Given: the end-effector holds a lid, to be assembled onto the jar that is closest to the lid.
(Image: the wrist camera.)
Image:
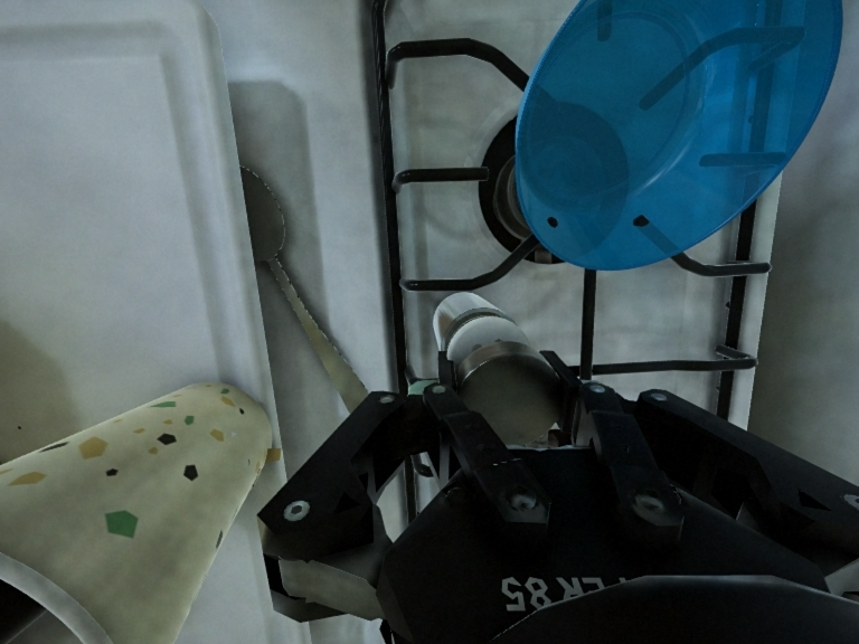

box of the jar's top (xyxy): [448, 319, 533, 401]
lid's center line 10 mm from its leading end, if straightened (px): (508, 395)
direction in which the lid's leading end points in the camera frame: [-0.01, -0.32, 0.95]
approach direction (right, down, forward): [-0.04, -0.20, 0.98]
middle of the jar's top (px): (491, 361)
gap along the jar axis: 6.5 mm
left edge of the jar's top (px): (447, 361)
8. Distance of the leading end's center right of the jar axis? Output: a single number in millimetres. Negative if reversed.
4.0
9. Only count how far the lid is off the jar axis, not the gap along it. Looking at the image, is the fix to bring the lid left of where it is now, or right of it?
The fix is to bring it left.
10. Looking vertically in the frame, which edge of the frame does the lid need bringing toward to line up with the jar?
The top edge
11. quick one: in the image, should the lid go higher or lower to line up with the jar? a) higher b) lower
a
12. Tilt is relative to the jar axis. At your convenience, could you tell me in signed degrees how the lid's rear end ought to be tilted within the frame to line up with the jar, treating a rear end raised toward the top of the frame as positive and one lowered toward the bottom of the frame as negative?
+7°
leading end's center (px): (502, 386)
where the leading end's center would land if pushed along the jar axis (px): (499, 381)
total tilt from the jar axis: 7°
